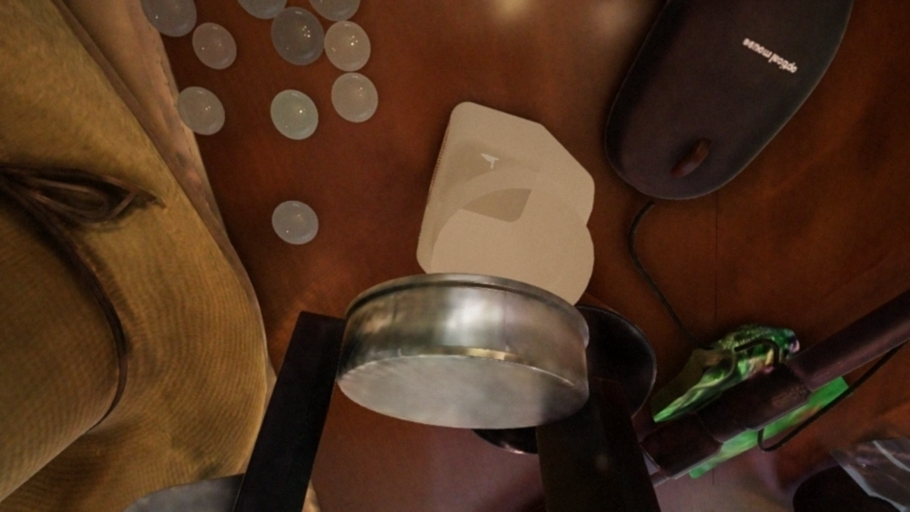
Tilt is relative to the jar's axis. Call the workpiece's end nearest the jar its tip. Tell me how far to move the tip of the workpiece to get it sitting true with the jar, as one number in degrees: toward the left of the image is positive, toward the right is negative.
8°

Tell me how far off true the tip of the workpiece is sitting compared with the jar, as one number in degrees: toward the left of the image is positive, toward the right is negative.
-8°

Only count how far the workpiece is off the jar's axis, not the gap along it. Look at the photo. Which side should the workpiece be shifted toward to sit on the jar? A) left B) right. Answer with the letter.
B

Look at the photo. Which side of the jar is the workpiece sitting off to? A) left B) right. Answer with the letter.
A

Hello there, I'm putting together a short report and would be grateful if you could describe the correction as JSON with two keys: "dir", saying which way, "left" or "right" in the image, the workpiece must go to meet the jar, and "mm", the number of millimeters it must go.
{"dir": "right", "mm": 11.2}

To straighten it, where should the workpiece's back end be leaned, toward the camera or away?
It should be leaned toward the camera.
